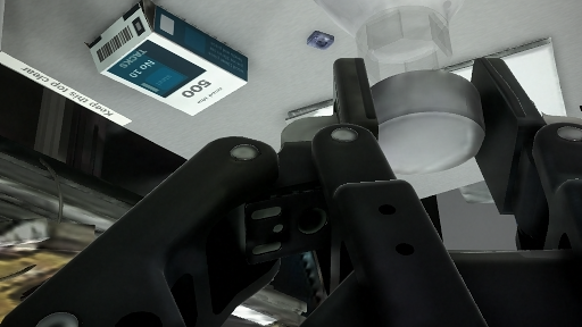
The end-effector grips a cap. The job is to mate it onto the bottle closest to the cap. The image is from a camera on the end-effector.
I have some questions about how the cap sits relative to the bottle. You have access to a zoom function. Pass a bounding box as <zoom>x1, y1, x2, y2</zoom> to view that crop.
<zoom>280, 0, 510, 230</zoom>
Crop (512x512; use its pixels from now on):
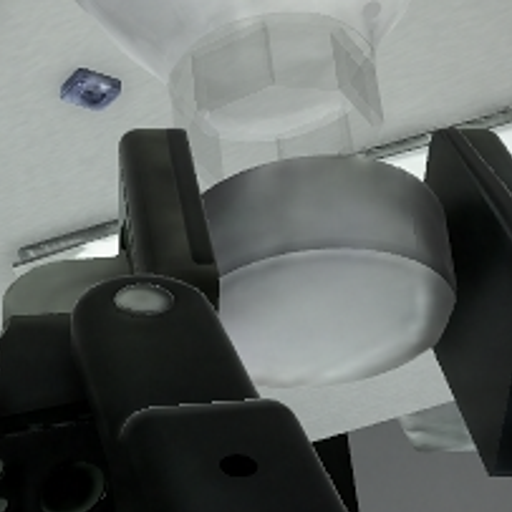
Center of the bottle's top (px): (279, 140)
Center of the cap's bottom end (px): (305, 232)
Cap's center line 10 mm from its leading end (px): (314, 310)
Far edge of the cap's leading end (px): (313, 301)
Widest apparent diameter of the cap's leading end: 276 px
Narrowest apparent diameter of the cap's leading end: 150 px
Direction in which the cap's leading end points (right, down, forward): [0.00, -0.87, 0.49]
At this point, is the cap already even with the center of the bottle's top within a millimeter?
No
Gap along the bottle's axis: 0.0166 m
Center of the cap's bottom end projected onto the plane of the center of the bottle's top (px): (289, 108)
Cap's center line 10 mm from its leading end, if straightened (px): (315, 311)
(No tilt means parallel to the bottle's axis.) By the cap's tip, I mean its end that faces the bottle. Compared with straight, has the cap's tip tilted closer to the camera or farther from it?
Farther from the camera.
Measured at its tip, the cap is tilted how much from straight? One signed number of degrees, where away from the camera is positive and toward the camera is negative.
+2°
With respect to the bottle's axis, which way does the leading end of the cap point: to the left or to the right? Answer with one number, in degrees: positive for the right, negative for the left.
+1
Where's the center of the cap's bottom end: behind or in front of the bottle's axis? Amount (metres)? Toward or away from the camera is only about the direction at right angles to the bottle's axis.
0.0059 m in front
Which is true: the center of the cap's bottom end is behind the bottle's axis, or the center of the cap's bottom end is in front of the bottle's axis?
In front
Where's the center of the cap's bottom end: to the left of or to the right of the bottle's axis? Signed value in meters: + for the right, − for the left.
+0.0016
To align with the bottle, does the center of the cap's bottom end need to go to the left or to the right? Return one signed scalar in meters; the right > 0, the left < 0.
-0.0016
